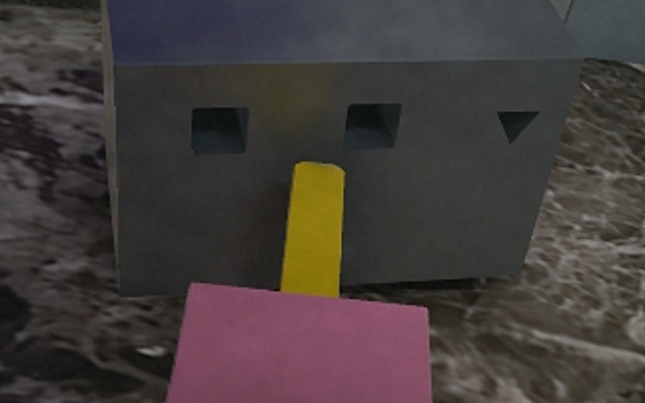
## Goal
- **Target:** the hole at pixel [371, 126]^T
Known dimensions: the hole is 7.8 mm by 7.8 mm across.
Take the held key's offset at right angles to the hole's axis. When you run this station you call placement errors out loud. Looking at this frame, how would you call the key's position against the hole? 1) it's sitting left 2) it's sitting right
1
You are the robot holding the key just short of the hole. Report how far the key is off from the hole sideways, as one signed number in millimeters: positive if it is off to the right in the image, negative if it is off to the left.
-9 mm
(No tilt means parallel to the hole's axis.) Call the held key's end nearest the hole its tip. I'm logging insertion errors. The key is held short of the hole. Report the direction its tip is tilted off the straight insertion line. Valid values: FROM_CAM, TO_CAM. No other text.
FROM_CAM
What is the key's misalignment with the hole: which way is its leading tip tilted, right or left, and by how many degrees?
Right, 11 degrees
